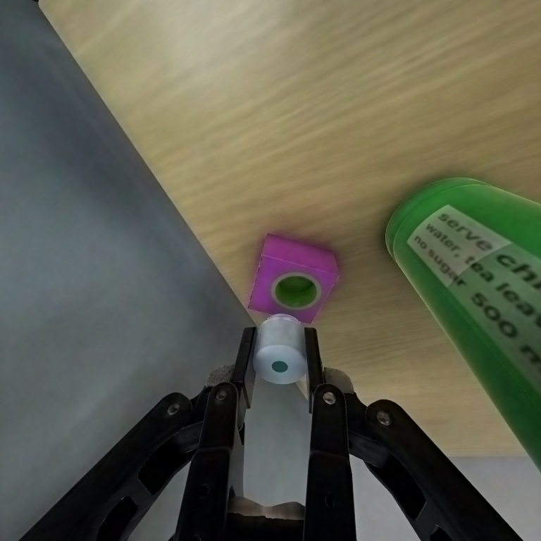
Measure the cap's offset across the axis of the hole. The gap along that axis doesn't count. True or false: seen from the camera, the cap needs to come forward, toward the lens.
True
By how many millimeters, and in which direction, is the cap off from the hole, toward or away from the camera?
3.5 mm away from the camera
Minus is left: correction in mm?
8.4 mm
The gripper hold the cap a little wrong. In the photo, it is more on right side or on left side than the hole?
Left side
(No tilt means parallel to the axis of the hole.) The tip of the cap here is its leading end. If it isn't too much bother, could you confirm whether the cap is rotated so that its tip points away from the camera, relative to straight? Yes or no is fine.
Yes
